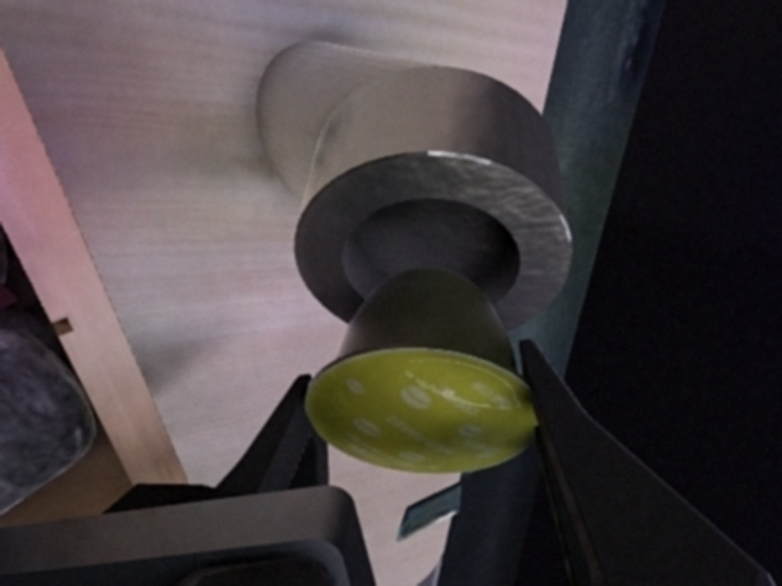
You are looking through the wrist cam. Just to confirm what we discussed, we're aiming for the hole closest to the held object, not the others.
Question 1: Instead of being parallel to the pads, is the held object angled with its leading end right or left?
right

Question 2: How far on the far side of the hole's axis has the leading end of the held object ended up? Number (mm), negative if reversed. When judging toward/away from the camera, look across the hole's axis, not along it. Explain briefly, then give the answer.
Leading end at (428, 302), hole at (430, 266)
Gap along the axis ≈ 5.1 mm
Pushed straight in, it lands at (429, 288)
Its miss has a component of 22.4 px away from the camera
Scale that way ≈ 2.57 px/mm
Offset = 22.4 / 2.57 = 8.7 mm
=> 8.7
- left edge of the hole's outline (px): (342, 262)
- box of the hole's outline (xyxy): [342, 198, 520, 320]
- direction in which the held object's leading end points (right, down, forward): [0.08, -0.74, 0.66]
